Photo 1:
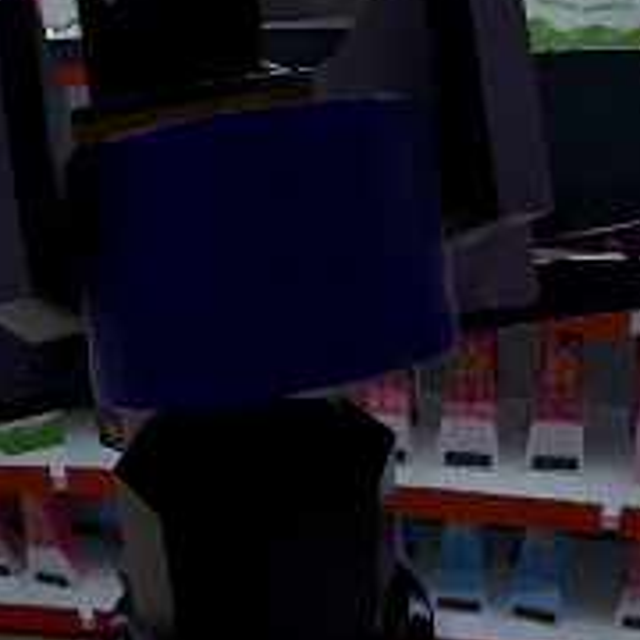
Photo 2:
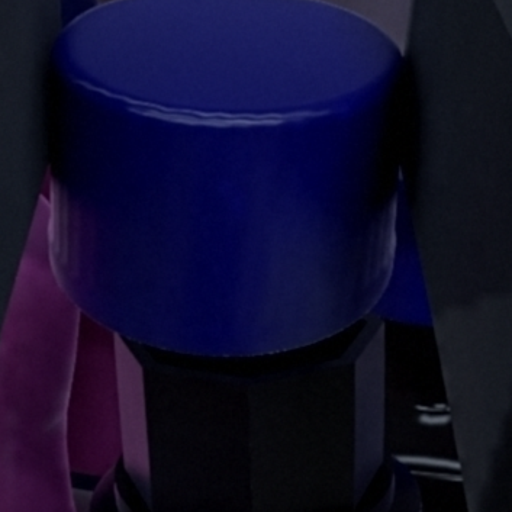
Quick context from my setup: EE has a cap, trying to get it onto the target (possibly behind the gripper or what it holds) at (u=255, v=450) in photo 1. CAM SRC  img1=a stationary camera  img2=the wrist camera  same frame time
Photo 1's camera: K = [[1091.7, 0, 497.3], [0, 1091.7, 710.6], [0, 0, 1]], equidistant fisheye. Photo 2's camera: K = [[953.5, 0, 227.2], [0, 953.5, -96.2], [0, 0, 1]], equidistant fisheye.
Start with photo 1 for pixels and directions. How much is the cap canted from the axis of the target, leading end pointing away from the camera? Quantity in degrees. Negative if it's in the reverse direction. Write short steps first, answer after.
If it were straight, the cap would be seen about 65° from end-on
It's seen about 80° from end-on
Its top leans 80 - 65 = 15° away from the camera, so its leading end points toward the camera
So: -15

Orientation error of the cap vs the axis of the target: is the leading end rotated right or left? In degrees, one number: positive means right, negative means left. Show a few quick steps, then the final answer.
Leading end at (276, 361)
10 mm back along its center line: (258, 235)
If it were straight, that would be at (272, 240)
The difference has a component of 14.3 px left
At about 13.51 px/mm, that's 14.3 / 13.51 = 1.1 mm
Its top leans asin(1.1 / 10) = 6° that way, so its leading end points right
So: 6

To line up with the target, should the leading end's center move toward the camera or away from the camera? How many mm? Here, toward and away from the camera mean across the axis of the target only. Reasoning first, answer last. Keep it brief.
Photo 1: leading end at (276, 361), target at (255, 450)
Photo 2: leading end at (221, 249), target at (249, 326)
Let g be the gap along the axis, d the offset away from photo 1's camera, and s the offset to the right in photo 1
s ≈ 2.0 mm
In photo 1 it looks 6.8 mm out along the axis: 0.87 g + 0.5 d - 0.01 s = 6.8
In photo 2 it looks 6.7 mm out along the axis: 0.92 g - 0.38 d + 0.05 s = 6.7
Solving: g = 7.5 mm, d = 0.7 mm
So: toward, 0.7 mm

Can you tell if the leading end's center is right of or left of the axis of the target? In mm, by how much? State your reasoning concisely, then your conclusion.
Leading end at (276, 361), target at (255, 450)
Gap along the axis ≈ 7.4 mm
Pushed straight on, it lands at (280, 444)
Its miss has a component of 25.3 px right
Scale that way ≈ 12.4 px/mm
Offset = 25.3 / 12.4 = 2.0 mm
So: right, 2.0 mm
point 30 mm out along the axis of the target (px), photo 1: (240, 77)
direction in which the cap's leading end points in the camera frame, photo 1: [0.09, 0.87, 0.49]
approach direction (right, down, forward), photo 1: [-0.07, 0.72, 0.69]
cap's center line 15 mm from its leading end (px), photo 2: (227, 88)
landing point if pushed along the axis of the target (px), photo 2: (224, 329)

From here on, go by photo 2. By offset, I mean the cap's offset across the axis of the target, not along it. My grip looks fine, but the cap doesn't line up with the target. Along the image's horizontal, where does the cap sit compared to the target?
To the left of it.

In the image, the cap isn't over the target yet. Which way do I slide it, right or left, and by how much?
Right, 2.1 mm
